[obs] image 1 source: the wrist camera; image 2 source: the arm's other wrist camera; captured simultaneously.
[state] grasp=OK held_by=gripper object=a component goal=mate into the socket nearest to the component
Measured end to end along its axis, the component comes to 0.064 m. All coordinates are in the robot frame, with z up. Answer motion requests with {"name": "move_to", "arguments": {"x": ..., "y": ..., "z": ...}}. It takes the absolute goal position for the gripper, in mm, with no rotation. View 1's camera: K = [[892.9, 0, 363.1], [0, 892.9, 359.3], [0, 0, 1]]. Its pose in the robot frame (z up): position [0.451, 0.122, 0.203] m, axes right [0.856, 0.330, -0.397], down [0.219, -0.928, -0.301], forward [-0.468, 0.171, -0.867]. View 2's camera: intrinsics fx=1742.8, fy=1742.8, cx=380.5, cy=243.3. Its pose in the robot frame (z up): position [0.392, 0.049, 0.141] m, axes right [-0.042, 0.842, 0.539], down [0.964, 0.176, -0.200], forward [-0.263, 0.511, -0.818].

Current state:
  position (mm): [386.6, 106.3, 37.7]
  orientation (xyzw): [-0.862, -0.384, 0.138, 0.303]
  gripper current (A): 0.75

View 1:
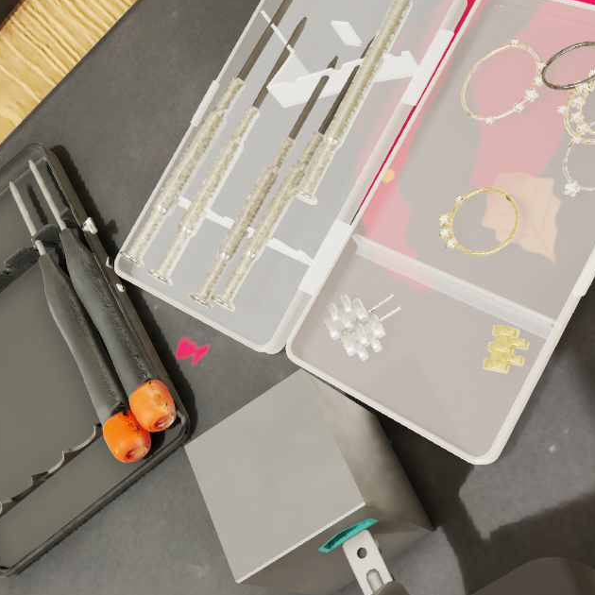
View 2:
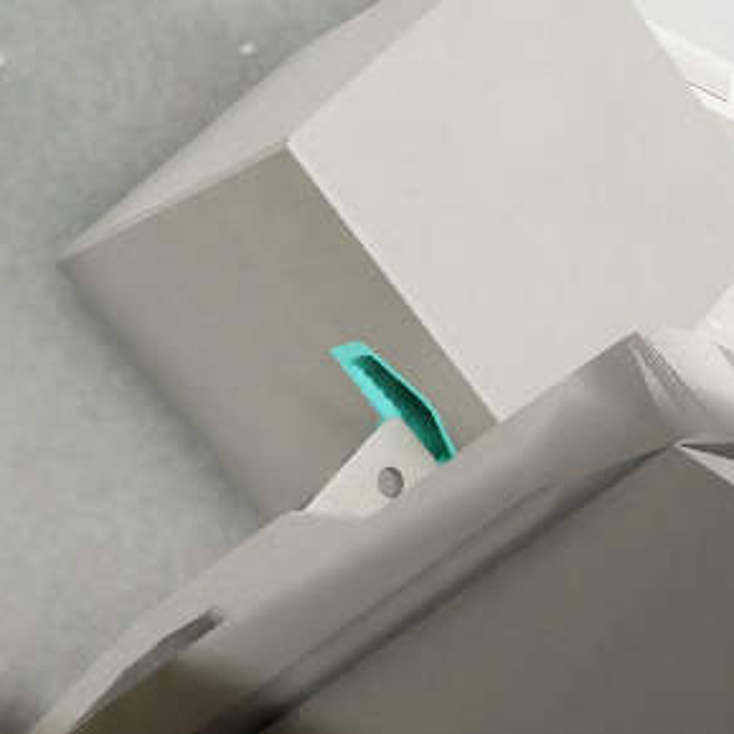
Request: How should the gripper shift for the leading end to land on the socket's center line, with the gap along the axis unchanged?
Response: {"name": "move_to", "arguments": {"x": 385.2, "y": 104.8, "z": 36.6}}
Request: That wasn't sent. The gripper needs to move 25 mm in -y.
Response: {"name": "move_to", "arguments": {"x": 386.6, "y": 81.3, "z": 37.7}}
